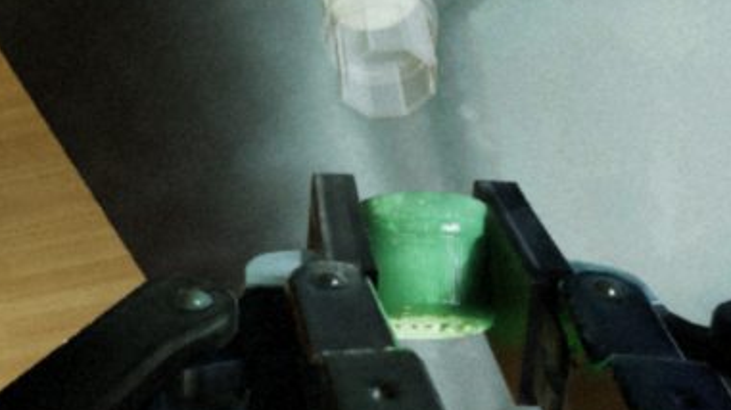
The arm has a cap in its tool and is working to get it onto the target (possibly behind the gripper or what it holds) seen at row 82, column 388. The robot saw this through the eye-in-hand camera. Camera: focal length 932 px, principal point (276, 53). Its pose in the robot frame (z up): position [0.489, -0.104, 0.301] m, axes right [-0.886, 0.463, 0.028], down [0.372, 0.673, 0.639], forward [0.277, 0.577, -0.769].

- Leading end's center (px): (415, 212)
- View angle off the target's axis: 42°
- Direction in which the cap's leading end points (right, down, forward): [0.01, -0.90, 0.44]
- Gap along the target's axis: 34.3 mm
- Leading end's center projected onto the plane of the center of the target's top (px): (391, 82)
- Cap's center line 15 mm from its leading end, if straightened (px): (428, 283)
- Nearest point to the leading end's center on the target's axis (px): (412, 212)

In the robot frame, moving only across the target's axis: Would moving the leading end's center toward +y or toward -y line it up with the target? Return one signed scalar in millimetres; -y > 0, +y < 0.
0.4

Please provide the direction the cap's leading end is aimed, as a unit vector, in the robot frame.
[-0.22, -0.35, -0.91]

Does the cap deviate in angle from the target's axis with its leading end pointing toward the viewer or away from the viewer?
Toward

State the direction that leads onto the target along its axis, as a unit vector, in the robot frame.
[0.00, 0.00, -1.00]

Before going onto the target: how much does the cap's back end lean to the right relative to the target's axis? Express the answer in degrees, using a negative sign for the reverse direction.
-7

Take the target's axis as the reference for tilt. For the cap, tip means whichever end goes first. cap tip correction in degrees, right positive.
-7

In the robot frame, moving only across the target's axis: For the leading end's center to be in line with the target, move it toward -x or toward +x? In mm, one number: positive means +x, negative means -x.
0.4
